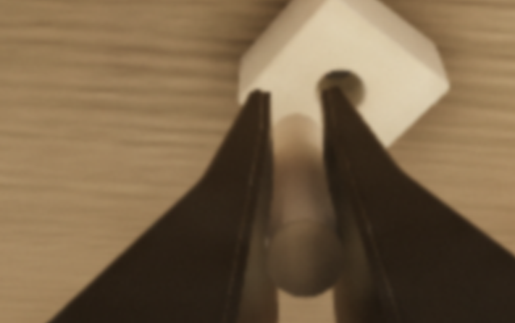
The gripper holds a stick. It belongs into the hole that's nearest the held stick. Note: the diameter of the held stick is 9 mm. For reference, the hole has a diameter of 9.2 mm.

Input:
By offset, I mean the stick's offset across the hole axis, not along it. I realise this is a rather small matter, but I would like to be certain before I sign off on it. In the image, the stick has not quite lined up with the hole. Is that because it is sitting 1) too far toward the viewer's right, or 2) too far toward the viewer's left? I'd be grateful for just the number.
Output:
2

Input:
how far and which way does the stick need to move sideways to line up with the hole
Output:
8.5 mm right

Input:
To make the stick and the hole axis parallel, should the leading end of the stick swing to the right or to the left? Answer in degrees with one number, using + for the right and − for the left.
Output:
1

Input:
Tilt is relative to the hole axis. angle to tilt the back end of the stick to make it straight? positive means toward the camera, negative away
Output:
-19°

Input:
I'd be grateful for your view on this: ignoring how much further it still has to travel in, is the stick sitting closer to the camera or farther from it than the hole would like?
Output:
closer

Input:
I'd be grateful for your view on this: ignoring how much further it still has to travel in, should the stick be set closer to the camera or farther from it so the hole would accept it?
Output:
farther

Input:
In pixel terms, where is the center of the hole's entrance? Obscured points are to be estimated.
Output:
(340, 93)

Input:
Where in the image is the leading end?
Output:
(296, 139)

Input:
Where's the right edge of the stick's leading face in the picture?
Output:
(323, 137)

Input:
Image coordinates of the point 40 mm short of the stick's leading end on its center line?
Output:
(302, 229)

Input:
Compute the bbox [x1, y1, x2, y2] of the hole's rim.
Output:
[315, 71, 365, 115]

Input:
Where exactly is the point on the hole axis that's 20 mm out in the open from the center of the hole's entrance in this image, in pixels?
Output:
(349, 156)

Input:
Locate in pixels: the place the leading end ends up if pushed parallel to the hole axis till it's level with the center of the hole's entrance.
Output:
(294, 78)

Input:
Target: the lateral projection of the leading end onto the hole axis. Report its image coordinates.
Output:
(348, 155)
